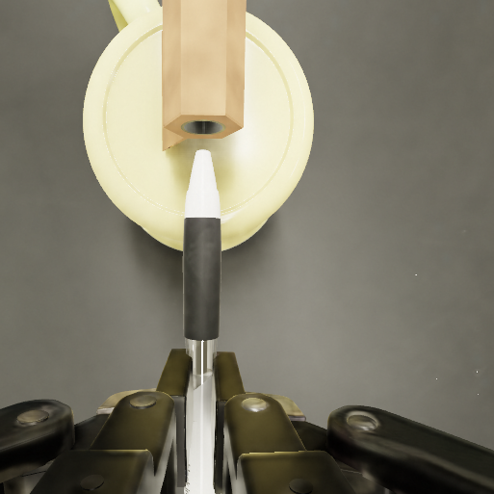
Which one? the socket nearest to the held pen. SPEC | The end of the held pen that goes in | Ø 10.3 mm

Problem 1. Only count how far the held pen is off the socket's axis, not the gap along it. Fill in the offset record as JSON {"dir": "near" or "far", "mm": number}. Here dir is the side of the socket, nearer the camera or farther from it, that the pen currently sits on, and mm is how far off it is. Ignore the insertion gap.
{"dir": "near", "mm": 2.8}

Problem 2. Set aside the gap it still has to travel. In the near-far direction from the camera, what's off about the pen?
It's too near the camera.

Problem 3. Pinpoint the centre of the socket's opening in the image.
(203, 127)

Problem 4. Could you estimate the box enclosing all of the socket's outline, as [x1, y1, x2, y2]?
[184, 120, 222, 134]

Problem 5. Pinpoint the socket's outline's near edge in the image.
(203, 120)

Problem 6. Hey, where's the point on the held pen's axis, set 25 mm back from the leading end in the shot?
(202, 241)

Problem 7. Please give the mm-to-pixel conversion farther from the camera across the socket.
1.2

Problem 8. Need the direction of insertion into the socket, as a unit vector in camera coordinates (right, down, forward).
[0.01, -0.99, -0.11]

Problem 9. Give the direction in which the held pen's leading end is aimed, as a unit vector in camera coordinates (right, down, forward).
[0.01, -0.99, -0.12]

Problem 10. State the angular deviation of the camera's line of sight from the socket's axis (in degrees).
72

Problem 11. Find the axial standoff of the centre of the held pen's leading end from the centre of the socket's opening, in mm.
7.3

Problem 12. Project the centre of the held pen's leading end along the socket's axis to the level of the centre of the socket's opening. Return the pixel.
(203, 124)

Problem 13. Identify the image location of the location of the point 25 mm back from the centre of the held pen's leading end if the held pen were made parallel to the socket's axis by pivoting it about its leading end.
(202, 241)
